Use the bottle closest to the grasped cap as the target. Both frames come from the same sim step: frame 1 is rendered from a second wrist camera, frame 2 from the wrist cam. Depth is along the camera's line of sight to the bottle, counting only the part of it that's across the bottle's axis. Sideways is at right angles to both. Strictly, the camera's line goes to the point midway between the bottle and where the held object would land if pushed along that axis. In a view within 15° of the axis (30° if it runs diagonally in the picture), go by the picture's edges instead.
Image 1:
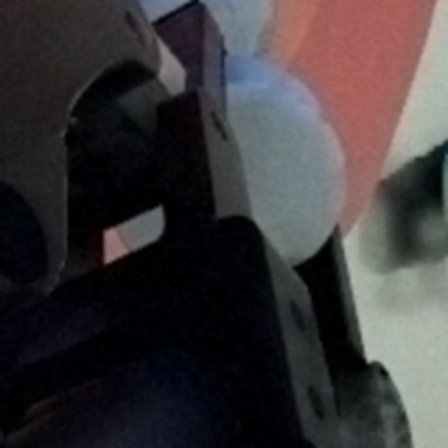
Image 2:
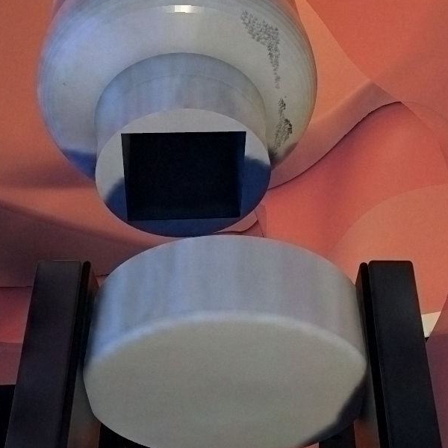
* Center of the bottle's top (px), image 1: (175, 63)
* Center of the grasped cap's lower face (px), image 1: (220, 159)
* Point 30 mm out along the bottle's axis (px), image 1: (203, 133)
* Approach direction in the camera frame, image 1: [-0.17, -0.44, 0.88]
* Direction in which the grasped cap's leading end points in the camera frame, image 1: [-0.09, -0.39, 0.92]
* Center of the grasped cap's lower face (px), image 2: (228, 321)
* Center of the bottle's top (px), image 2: (184, 178)
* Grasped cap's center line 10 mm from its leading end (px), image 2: (227, 383)
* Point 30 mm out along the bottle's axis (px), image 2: (190, 316)
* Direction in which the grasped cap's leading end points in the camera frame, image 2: [-0.01, -0.71, 0.71]
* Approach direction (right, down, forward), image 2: [-0.10, -0.67, 0.73]
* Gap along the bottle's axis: 31.3 mm
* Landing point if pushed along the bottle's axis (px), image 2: (215, 177)
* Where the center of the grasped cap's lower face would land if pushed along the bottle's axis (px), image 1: (188, 84)
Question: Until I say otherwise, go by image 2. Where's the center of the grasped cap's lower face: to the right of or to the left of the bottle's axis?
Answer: Right
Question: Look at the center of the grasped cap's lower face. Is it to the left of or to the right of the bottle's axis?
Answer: Right
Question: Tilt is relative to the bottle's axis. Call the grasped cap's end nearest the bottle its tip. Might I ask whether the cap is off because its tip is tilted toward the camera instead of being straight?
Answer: Yes
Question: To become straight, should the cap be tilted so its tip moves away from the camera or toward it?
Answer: It should be tilted so its tip moves away from the camera.
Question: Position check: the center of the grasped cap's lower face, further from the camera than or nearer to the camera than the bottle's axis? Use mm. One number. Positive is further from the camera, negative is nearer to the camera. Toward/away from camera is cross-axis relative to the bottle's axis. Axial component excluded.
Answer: 0.1
